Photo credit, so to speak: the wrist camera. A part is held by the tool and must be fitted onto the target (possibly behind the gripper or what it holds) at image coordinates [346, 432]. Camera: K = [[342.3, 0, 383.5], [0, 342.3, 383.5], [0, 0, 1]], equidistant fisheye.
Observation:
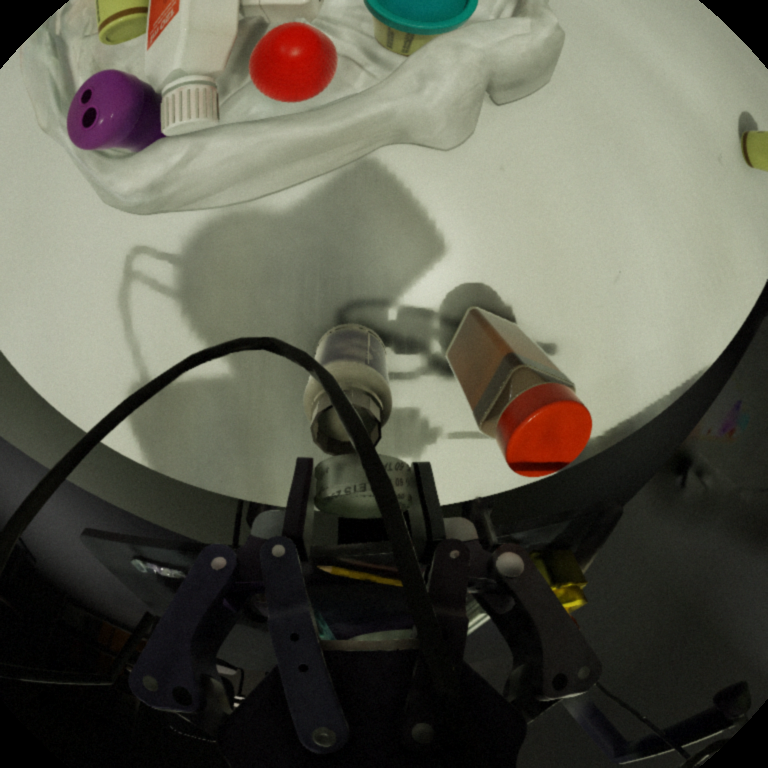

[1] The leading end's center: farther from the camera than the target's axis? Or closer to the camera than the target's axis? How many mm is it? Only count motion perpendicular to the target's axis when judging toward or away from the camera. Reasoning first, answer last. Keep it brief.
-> Leading end at (362, 472), target at (346, 432)
Gap along the axis ≈ 25.3 mm
Pushed straight on, it lands at (362, 433)
Its miss has a component of 0.5 px farther from the camera
Scale that way ≈ 1.65 px/mm
Offset = 0.5 / 1.65 = 0.3 mm
Answer: Farther, 0.3 mm
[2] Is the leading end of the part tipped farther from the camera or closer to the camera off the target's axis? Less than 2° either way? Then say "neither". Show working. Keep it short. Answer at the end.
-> If it were straight, the part would be seen about 46° from end-on
It's seen about 69° from end-on
Its rear end leans 69 - 46 = 23° farther from the camera, so its leading end points closer to the camera
Answer: Closer
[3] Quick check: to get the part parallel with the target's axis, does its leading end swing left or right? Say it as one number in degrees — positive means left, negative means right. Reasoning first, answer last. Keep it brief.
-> Leading end at (362, 472)
10 mm back along its center line: (363, 495)
If it were straight, that would be at (363, 491)
The difference has a component of 0.3 px right
At about 2.54 px/mm, that's 0.3 / 2.54 = 0.1 mm
Its rear end leans asin(0.1 / 10) = 1° that way, so its leading end points left
Answer: -1
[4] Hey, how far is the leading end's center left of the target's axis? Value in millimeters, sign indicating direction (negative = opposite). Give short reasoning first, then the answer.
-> Leading end at (362, 472), target at (346, 432)
Gap along the axis ≈ 25.3 mm
Pushed straight on, it lands at (362, 433)
Its miss has a component of 16.6 px right
Scale that way ≈ 2.14 px/mm
Offset = 16.6 / 2.14 = 7.8 mm
Answer: -7.8
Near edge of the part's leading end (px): (364, 453)
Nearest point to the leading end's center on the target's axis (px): (343, 471)
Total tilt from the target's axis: 23°
